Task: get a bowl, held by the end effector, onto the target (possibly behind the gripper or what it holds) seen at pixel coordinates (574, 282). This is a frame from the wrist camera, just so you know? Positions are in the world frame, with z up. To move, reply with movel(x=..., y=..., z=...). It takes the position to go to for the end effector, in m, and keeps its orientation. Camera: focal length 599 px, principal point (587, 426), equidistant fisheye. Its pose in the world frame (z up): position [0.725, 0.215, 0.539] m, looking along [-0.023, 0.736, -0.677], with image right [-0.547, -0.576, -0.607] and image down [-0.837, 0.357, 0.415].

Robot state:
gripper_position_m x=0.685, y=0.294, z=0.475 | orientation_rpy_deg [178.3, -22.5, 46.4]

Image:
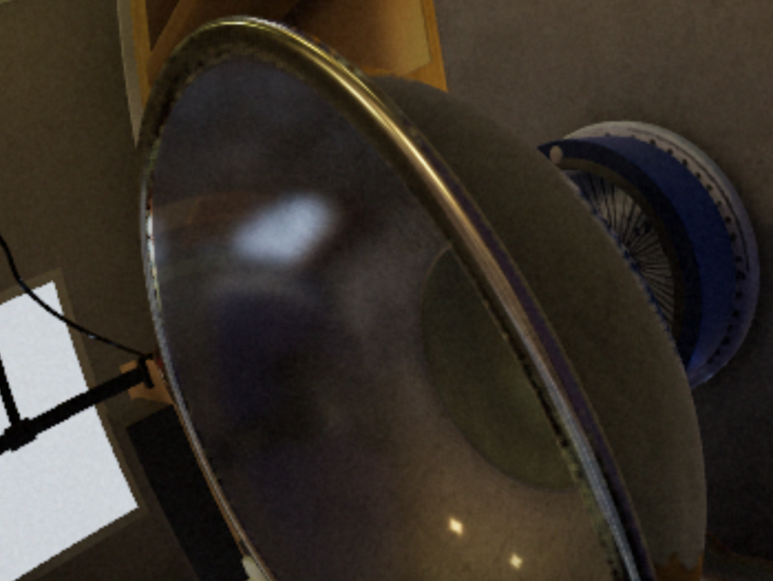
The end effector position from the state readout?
x=0.685, y=0.294, z=0.475

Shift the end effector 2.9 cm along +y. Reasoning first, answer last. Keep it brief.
Now at x=0.685, y=0.294, z=0.475
Move by x=0.000, y=0.029, z=0.000
x: 0.685 + 0.000 = 0.685
y: 0.294 + 0.029 = 0.323
z: 0.475 + 0.000 = 0.475
=> movel(x=0.685, y=0.323, z=0.475)

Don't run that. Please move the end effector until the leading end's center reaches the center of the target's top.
movel(x=0.700, y=0.285, z=0.440)
